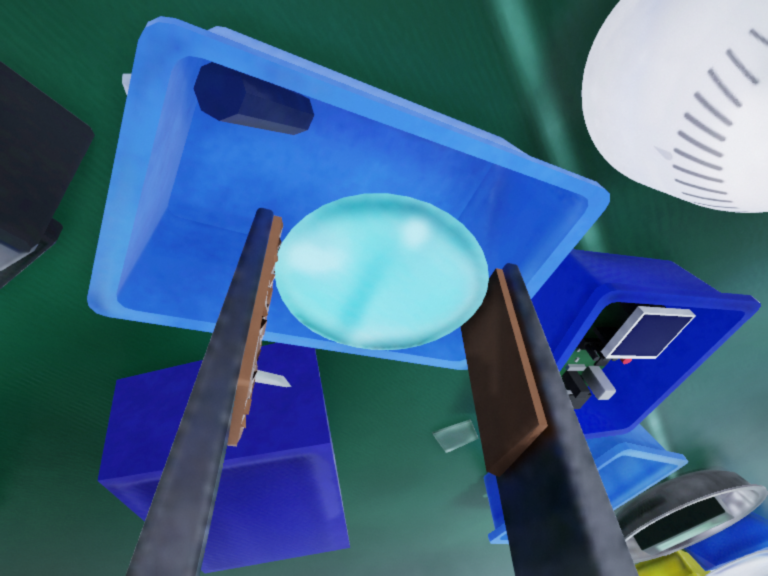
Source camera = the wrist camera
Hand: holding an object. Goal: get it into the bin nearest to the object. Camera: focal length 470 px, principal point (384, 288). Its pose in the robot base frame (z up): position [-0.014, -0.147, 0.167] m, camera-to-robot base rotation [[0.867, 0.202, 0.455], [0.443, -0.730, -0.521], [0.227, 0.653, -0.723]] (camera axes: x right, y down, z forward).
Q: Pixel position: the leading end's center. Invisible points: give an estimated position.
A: (380, 285)
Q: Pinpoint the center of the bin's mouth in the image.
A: (368, 250)
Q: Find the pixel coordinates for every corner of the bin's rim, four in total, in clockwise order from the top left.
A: (175, 22), (594, 202), (463, 362), (116, 305)
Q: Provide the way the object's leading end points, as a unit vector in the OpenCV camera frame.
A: [-0.04, -0.74, 0.67]
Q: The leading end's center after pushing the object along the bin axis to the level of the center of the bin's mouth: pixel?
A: (364, 238)
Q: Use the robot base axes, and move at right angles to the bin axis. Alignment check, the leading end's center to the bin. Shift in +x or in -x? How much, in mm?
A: +x, 3.4 mm
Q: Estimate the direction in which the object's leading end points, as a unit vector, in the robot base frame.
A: [0.12, 0.17, -0.98]
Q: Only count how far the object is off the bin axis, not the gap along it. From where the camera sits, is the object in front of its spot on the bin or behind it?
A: in front
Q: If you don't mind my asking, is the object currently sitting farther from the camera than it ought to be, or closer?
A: closer
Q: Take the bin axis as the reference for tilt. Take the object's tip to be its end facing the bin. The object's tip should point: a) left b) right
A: a
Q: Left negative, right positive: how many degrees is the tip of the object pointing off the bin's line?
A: 12°
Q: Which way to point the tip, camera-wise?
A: Away from the camera.
